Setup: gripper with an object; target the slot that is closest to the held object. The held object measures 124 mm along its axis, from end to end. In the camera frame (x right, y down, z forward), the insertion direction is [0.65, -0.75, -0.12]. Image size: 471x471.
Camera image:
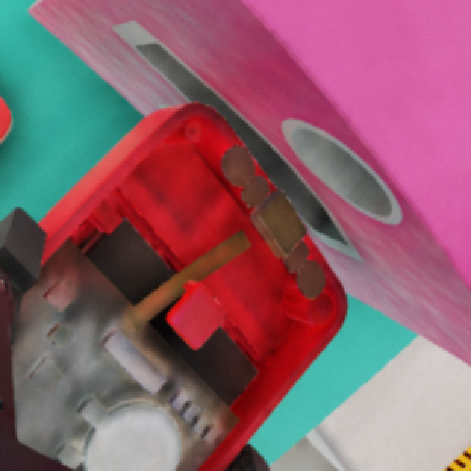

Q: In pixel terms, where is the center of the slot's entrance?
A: (254, 149)

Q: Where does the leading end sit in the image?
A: (276, 205)

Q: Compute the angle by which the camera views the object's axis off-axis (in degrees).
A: 65.0

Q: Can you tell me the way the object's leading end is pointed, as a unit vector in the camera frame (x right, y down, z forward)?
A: [0.64, -0.76, 0.12]

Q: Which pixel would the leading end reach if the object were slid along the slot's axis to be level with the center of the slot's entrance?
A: (295, 183)

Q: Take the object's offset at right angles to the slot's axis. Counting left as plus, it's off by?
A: -11.1 mm

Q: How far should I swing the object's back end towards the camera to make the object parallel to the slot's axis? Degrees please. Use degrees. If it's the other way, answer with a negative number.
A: -13.9

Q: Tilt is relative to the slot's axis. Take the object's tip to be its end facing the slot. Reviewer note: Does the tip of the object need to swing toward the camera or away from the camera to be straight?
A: The tip needs to swing 13.9° toward the camera.

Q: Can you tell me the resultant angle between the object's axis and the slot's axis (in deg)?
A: 14.0
